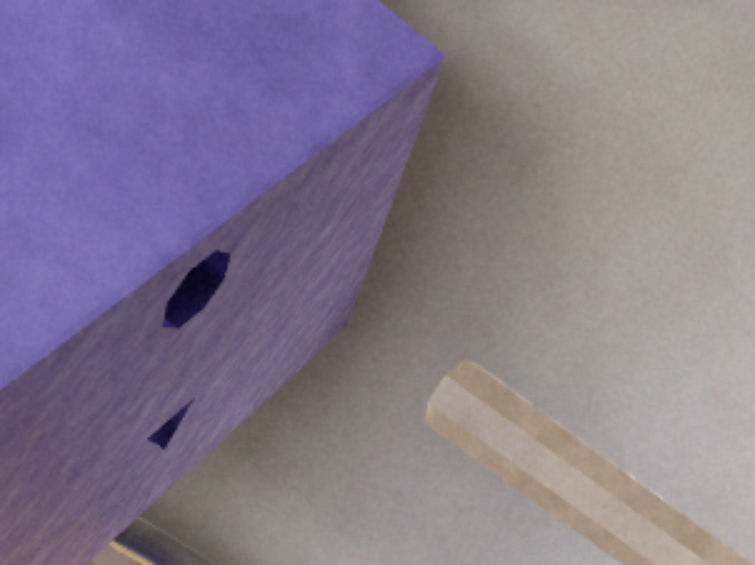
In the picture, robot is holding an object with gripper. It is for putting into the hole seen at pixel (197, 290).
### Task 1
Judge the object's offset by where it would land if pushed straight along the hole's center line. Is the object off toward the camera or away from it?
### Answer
toward
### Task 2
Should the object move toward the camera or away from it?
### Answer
away
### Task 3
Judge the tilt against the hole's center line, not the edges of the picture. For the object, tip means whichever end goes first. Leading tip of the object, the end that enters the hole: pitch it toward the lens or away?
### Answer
Toward the lens
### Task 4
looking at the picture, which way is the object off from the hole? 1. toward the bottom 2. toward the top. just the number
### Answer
2
